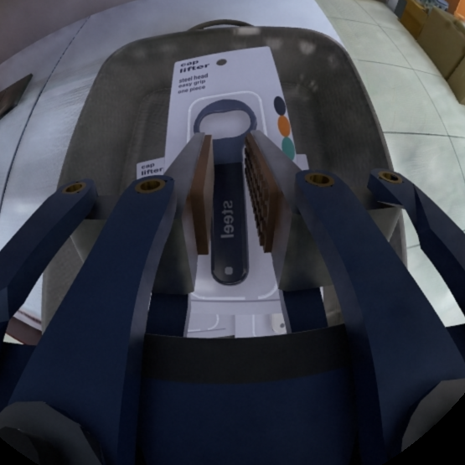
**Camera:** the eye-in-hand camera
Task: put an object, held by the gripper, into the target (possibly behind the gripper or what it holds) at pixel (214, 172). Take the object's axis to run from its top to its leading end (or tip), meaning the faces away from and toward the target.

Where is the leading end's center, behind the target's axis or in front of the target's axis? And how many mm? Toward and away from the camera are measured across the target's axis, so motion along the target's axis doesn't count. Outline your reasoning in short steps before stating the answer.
Leading end at [227, 150], target at [214, 172]
Gap along the axis ≈ 15.1 mm
Pushed straight in, it lands at [228, 163]
Its miss has a component of 6.1 px away from the viewer
Scale that way ≈ 1.57 px/mm
Offset = 6.1 / 1.57 = 3.9 mm
Answer: Behind, 3.9 mm
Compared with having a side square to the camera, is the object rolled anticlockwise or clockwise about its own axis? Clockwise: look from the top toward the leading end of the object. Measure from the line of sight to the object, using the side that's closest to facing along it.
Clockwise
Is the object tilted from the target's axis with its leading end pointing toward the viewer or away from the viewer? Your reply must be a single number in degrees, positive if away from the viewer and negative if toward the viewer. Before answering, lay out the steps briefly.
Leading end at [227, 150]
10 mm back along its center line: [223, 141]
If it were straight, that would be at [225, 140]
The difference has a component of 0.2 px toward the viewer
At about 1.76 px/mm, that's 0.2 / 1.76 = 0.1 mm
Its top leans asin(0.1 / 10) = 1° that way, so its leading end points away from the viewer
Answer: 1
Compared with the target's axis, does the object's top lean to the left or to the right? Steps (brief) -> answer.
Leading end at [227, 150]
10 mm back along its center line: [223, 141]
If it were straight, that would be at [225, 140]
The difference has a component of 2.3 px to the left
At about 2.07 px/mm, that's 2.3 / 2.07 = 1.1 mm
Its top leans asin(1.1 / 10) = 6° that way, so its leading end points to the right
Answer: Left
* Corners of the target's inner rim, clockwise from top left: [113, 47], [333, 33], [386, 400], [48, 371]
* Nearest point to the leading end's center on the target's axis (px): [211, 160]
